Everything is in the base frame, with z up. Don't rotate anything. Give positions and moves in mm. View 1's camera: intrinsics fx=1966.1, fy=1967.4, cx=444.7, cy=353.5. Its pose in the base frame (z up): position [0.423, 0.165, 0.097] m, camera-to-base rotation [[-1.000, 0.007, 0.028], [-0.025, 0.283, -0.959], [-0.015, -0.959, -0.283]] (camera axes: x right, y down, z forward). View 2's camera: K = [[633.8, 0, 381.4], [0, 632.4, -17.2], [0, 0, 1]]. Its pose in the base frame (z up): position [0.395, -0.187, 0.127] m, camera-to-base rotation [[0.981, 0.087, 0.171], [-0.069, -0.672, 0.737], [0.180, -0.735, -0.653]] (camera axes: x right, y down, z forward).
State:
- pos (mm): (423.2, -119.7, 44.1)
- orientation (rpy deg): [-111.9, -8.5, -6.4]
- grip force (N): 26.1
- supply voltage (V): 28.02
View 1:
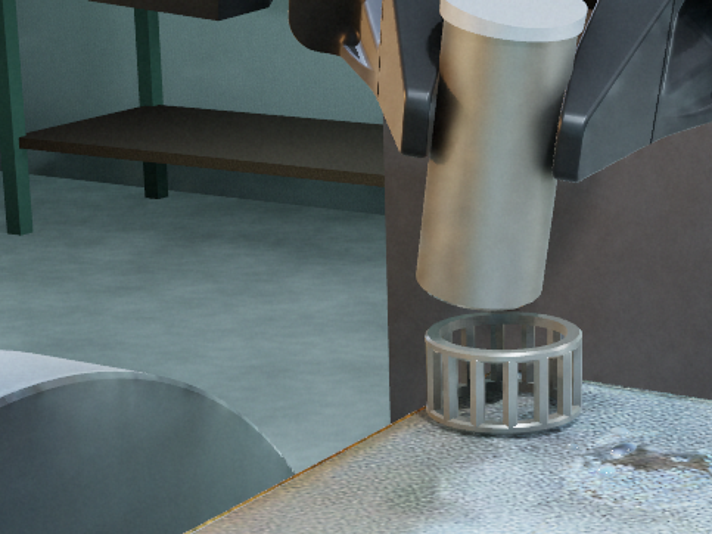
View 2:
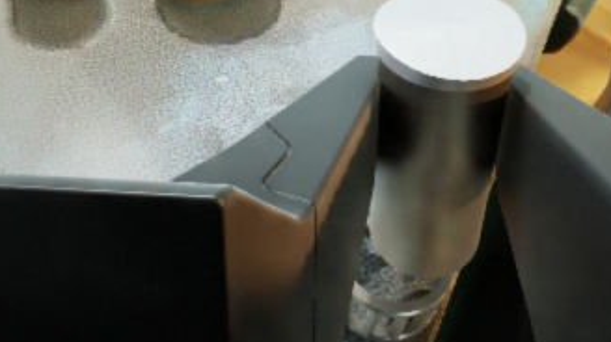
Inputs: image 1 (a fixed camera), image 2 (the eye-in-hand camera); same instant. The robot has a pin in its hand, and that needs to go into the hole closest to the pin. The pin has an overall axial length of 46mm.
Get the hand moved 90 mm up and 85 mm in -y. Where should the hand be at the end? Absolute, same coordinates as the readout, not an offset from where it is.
(423.2, -204.7, 134.1)
